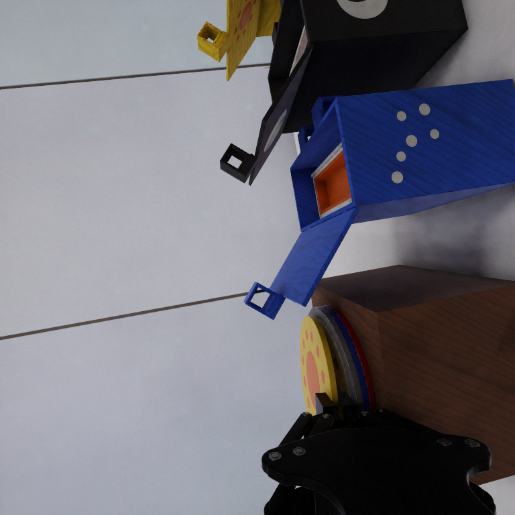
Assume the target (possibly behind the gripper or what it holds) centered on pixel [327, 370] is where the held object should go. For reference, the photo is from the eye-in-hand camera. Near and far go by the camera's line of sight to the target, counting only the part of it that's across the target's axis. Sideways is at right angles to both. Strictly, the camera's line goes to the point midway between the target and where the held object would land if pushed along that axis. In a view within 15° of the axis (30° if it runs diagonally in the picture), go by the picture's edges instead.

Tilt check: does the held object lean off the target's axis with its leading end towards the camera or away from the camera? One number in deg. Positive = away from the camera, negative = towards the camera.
0
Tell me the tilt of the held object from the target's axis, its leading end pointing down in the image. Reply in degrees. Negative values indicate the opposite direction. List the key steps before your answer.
Leading end at [318, 378]
10 mm back along its center line: [304, 379]
If it were straight, that would be at [304, 381]
The difference has a component of 2.0 px up in the image
At about 1.5 px/mm, that's 2.0 / 1.5 = 1.3 mm
Its tail end leans asin(1.3 / 10) = 7° that way, so its leading end points down in the image
Answer: 7
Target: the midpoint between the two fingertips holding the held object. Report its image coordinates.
[329, 404]
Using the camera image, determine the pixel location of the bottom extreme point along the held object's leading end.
[328, 453]
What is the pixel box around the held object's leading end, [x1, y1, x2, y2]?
[304, 315, 339, 453]
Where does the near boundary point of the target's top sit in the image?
[348, 365]
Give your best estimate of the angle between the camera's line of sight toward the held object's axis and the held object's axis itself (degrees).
77°
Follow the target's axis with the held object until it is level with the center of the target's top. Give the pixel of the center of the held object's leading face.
[327, 376]
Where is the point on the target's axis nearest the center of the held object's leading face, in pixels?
[318, 372]
